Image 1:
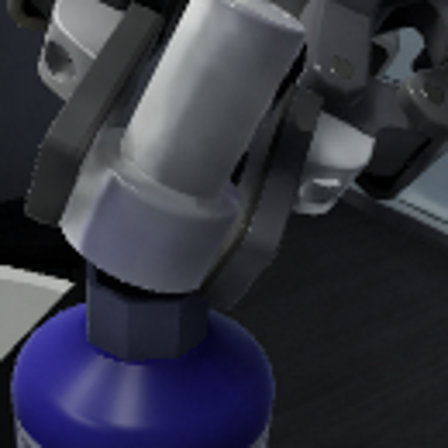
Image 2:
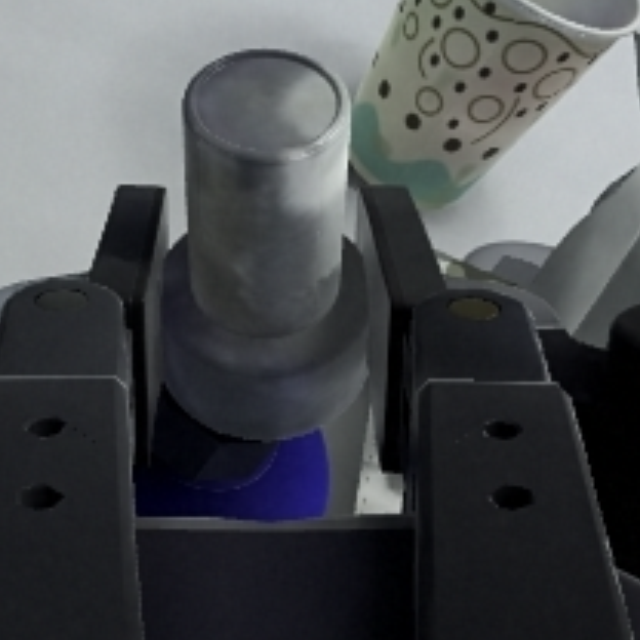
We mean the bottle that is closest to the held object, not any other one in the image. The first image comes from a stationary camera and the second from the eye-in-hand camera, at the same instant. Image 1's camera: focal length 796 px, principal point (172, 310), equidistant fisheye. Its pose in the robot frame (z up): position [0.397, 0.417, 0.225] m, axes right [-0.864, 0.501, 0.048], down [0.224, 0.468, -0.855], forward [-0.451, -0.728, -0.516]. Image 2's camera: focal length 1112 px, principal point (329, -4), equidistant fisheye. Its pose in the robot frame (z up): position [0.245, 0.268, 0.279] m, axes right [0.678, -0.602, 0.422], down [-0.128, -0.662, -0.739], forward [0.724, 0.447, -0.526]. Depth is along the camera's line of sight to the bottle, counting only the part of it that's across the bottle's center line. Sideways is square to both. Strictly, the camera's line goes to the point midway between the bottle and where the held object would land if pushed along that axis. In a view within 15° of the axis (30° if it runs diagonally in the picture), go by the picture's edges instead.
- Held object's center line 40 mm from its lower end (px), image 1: (237, 38)

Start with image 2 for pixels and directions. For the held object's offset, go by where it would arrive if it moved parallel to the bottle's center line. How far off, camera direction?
1.6 mm too far from the camera.
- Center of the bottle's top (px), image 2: (231, 374)
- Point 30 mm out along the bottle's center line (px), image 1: (153, 109)

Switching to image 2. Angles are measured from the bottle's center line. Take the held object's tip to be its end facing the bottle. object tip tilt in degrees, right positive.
20

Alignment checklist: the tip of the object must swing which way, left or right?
left
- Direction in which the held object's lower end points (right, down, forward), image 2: [-0.05, 0.81, 0.59]
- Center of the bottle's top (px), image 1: (147, 271)

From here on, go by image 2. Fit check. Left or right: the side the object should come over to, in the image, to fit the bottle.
Left

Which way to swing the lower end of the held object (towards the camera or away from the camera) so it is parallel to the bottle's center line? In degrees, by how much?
Towards, 11°

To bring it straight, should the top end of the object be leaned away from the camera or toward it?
Lean it 11 degrees away from the camera.
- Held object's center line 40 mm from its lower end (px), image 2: (266, 140)
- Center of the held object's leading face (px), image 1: (134, 240)
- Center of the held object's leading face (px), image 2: (264, 352)
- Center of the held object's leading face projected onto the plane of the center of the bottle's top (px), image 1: (133, 270)
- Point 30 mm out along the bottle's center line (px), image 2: (322, 246)
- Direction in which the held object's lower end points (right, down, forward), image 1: [-0.42, 0.74, 0.52]
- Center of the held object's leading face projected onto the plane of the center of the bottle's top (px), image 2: (247, 375)

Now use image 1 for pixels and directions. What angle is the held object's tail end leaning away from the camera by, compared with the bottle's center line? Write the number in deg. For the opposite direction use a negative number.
-4

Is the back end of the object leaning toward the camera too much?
Yes
